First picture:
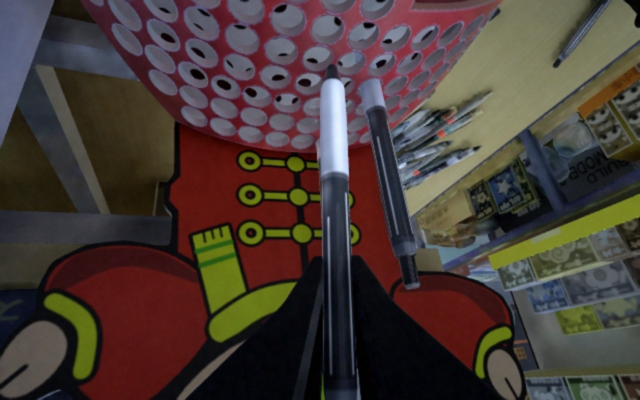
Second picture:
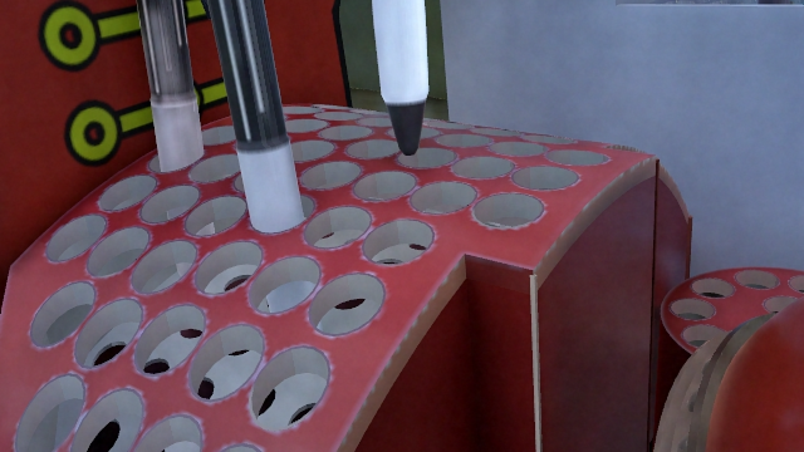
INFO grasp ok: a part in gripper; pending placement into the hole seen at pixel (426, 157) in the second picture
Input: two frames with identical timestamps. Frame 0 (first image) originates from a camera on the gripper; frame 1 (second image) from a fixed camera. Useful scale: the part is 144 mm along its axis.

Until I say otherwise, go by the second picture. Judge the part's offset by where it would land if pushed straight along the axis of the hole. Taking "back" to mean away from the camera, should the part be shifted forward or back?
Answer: back
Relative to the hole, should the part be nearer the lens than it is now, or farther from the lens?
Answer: Farther
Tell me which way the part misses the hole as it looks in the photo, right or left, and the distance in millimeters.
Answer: Left, 4 millimeters
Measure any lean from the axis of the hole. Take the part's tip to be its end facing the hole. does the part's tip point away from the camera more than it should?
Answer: no
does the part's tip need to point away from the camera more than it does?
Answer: yes
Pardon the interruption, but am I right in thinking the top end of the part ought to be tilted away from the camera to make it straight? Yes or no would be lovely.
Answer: No
